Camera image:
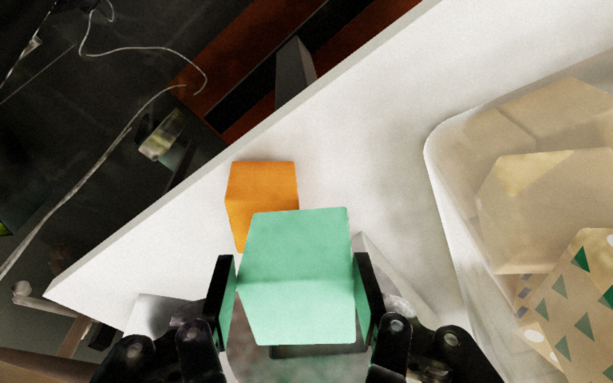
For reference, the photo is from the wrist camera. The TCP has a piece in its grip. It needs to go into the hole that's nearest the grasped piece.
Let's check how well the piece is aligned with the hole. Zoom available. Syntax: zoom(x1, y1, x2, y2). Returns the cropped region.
zoom(200, 153, 430, 383)
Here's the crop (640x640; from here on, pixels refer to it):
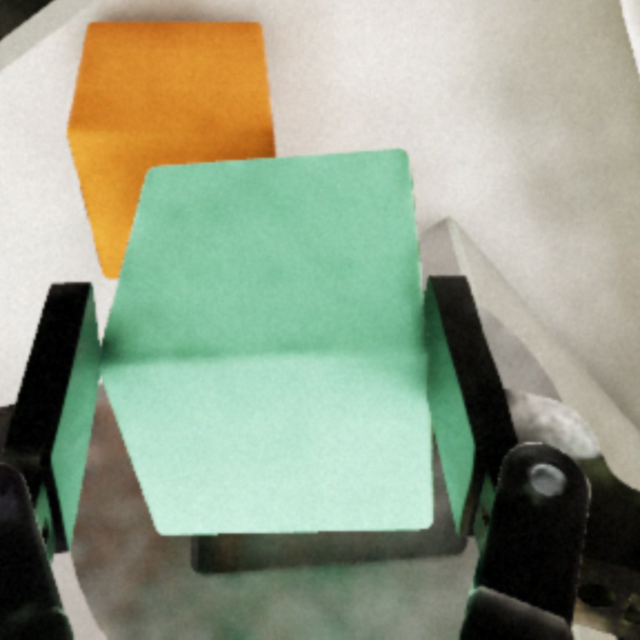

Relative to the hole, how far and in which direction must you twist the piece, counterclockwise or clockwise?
Twist it 5° counterclockwise.

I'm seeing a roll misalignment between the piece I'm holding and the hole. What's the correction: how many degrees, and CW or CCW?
5° CCW

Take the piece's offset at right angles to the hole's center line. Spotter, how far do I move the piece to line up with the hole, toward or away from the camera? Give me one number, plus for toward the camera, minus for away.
-5 mm

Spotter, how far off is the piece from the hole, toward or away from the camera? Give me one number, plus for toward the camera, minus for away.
+5 mm

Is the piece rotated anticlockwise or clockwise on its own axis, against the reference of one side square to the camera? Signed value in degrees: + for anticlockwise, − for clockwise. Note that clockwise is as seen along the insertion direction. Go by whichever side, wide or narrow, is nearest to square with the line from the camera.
-14

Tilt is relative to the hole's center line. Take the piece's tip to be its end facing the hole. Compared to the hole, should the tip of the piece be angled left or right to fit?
Left.

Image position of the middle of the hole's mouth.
(320, 446)

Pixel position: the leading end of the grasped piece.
(297, 421)

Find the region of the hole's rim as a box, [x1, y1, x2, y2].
[188, 340, 470, 576]

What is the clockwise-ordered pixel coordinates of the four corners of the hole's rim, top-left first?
(199, 358), (427, 340), (470, 554), (188, 576)

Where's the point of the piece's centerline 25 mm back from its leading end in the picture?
(282, 356)

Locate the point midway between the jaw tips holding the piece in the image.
(260, 298)

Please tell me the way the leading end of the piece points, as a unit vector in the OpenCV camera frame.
[0.14, 0.79, 0.60]

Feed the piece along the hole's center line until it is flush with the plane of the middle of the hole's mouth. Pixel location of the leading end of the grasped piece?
(302, 466)

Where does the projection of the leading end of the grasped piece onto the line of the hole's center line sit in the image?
(316, 401)

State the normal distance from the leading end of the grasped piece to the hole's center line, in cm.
0.7 cm
